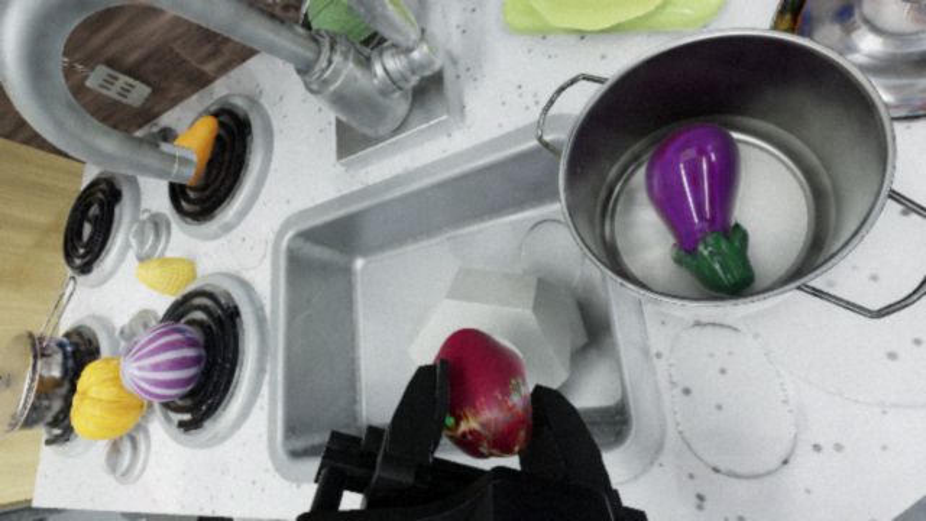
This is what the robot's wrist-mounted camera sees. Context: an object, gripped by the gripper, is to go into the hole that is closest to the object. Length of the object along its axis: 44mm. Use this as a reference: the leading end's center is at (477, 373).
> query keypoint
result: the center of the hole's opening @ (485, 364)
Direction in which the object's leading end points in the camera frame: [-0.04, -0.31, 0.95]
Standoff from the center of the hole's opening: 34.8 mm
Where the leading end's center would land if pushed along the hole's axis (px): (491, 324)
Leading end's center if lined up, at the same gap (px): (470, 416)
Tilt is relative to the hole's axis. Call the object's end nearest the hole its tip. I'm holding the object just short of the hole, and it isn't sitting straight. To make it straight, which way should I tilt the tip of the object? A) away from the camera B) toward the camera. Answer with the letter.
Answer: B
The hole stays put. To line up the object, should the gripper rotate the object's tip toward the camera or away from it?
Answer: Rotate the tip 14° toward the camera.
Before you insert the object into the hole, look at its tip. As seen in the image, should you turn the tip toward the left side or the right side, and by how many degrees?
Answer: The right side, 13 degrees
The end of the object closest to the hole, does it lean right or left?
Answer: It leans left.
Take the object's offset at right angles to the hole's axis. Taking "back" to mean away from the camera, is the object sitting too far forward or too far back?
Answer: too far forward
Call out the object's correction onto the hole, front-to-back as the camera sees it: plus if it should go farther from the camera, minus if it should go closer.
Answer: +25.9 mm
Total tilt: 19°
